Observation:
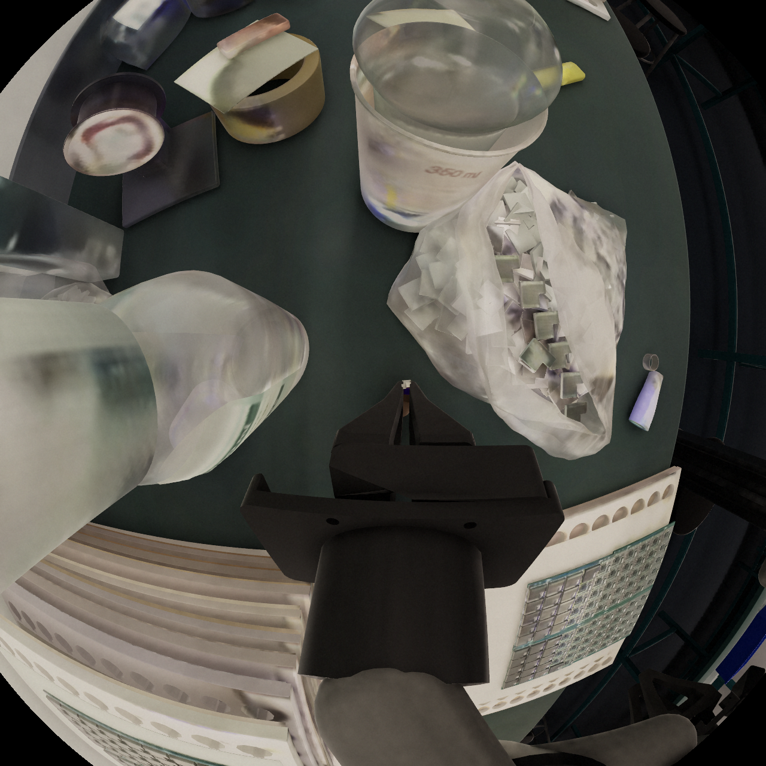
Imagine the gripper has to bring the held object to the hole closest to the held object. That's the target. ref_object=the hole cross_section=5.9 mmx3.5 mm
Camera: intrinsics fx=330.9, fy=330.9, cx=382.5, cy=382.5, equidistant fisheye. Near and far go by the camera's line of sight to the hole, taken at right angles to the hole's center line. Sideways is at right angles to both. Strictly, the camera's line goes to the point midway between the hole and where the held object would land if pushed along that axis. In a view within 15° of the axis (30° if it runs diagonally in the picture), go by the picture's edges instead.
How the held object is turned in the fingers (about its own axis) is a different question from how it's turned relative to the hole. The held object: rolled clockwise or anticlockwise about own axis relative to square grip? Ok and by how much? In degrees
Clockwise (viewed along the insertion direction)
Hard to tell from this view: probably between 4.0 degrees clockwise and 26.0 degrees anticlockwise. A closer look or another angle would help.
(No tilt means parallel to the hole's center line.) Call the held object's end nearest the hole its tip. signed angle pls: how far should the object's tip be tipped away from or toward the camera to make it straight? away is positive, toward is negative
-27.9°
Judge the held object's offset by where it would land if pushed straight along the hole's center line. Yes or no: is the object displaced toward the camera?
No
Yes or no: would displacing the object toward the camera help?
Yes
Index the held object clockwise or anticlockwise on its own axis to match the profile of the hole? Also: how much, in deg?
Can't tell exactly from this view: somewhere between 12.0 degrees clockwise and 19.0 degrees anticlockwise. A closer look or another angle would help.
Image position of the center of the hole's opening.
[409, 391]
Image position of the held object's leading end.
[406, 382]
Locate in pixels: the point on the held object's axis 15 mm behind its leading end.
[406, 385]
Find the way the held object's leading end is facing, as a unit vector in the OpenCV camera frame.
[0.08, -0.10, 0.99]
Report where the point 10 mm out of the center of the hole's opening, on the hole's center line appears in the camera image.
[412, 385]
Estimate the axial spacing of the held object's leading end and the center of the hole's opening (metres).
0.0072
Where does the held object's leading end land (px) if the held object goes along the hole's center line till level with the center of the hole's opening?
[404, 386]
